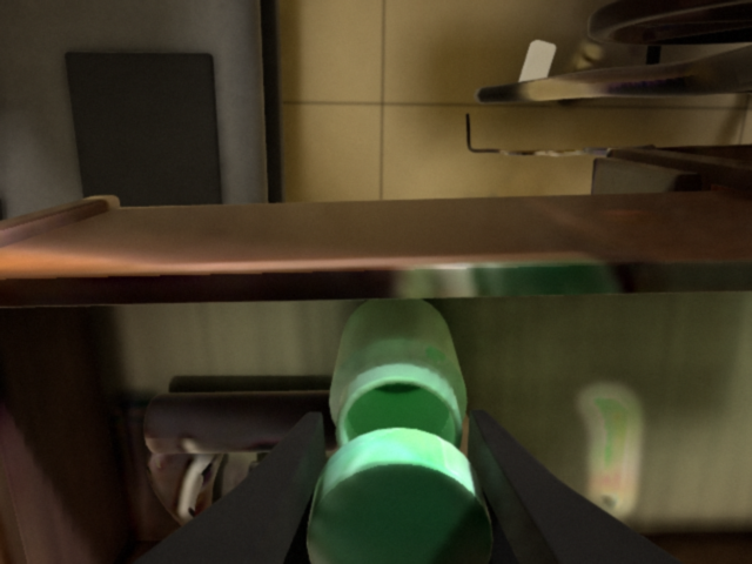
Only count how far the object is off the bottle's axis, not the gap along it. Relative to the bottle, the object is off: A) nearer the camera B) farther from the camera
B
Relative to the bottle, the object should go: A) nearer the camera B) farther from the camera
A
